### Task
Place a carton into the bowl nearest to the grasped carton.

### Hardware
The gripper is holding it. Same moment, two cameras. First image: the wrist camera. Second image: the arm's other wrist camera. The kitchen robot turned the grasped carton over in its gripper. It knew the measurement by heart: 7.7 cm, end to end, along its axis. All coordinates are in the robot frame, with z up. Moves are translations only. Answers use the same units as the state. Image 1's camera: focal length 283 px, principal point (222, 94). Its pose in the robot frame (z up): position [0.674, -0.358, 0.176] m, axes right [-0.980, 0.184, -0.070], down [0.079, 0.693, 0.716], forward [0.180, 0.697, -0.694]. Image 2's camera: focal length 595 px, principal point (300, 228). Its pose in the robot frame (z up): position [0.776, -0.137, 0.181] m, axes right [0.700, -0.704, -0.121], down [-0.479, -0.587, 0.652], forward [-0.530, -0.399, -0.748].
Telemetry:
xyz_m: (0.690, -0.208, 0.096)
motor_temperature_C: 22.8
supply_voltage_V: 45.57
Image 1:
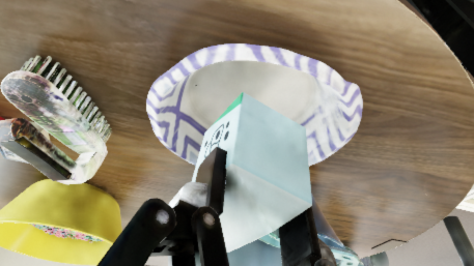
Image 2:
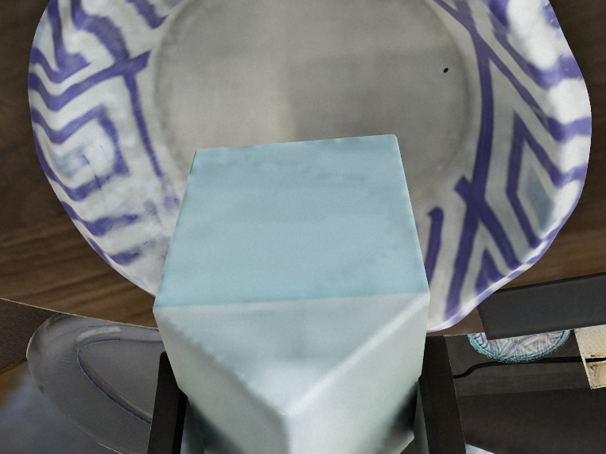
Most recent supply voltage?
45.57 V

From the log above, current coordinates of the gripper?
(0.690, -0.208, 0.096)
